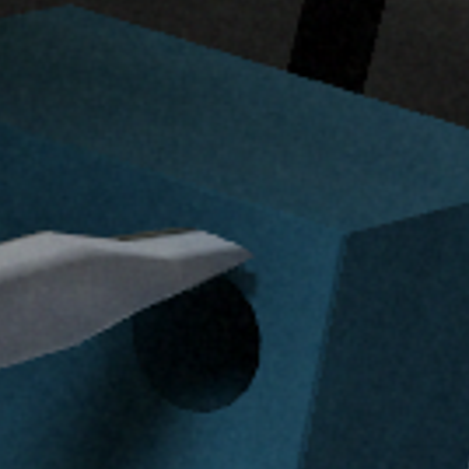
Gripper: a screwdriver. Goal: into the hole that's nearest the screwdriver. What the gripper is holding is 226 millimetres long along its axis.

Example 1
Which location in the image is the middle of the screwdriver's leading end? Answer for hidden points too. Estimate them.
(217, 242)
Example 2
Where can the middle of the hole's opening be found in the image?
(194, 338)
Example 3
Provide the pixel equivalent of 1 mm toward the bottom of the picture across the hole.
14.8
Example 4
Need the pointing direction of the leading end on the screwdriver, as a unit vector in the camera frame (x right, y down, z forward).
[0.51, -0.18, 0.84]
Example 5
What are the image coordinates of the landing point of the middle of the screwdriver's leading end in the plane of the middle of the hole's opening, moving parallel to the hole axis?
(239, 236)
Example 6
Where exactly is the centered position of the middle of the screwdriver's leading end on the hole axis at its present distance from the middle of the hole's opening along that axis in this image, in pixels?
(172, 344)
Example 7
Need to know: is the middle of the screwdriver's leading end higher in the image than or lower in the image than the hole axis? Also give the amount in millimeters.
5.8 mm higher
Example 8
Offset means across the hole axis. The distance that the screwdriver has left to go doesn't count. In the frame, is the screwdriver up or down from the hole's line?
It's up from the line in the frame.
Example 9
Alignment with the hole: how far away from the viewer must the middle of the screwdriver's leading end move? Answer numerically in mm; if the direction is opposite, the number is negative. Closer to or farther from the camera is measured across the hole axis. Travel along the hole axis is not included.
5.4
